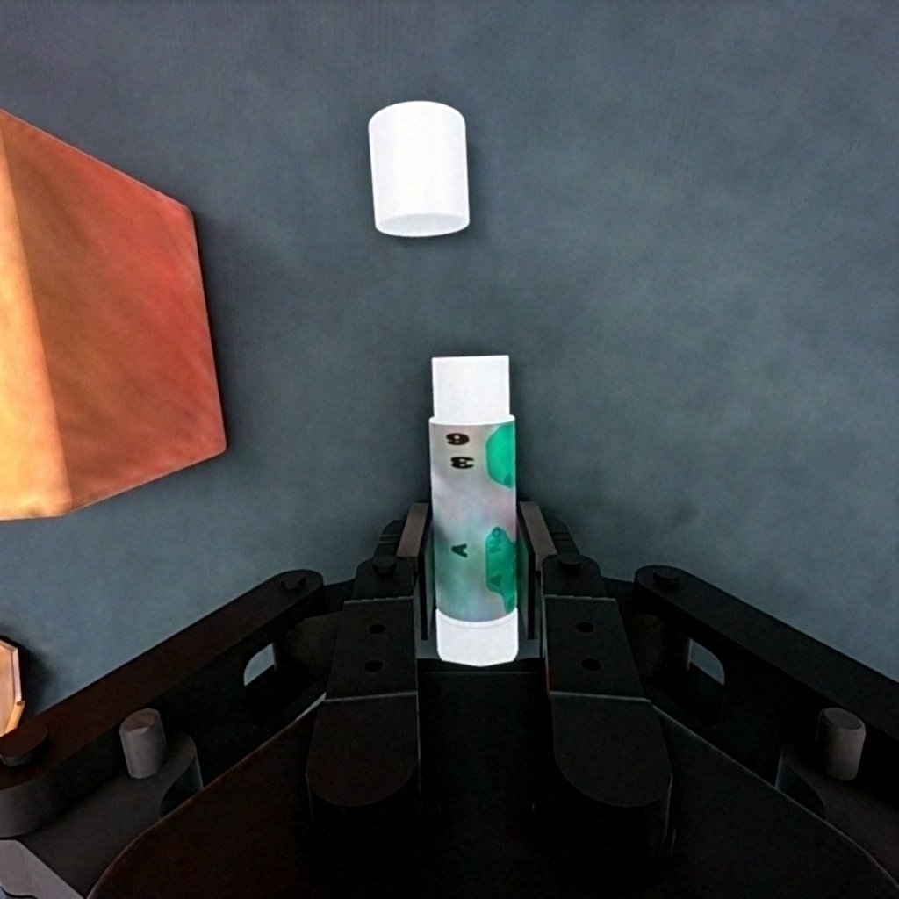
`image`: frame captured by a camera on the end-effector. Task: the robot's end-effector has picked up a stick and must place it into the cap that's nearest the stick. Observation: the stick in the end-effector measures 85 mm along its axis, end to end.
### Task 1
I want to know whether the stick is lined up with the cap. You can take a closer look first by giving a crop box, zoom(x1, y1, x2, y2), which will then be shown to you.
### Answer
zoom(140, 110, 690, 660)
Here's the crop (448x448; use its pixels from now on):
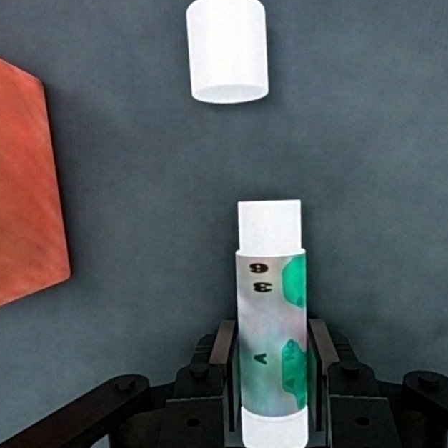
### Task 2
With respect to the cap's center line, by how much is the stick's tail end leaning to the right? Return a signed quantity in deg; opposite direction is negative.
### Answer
-1
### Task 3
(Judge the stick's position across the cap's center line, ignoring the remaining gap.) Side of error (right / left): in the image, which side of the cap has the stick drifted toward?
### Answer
Right
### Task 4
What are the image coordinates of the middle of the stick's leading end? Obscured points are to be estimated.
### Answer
(269, 201)
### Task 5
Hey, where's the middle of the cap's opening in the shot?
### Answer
(230, 94)
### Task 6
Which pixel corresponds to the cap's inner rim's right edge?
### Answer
(263, 92)
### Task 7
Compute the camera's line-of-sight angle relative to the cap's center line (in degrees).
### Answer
77°
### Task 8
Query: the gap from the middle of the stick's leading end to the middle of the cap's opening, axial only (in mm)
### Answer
33 mm
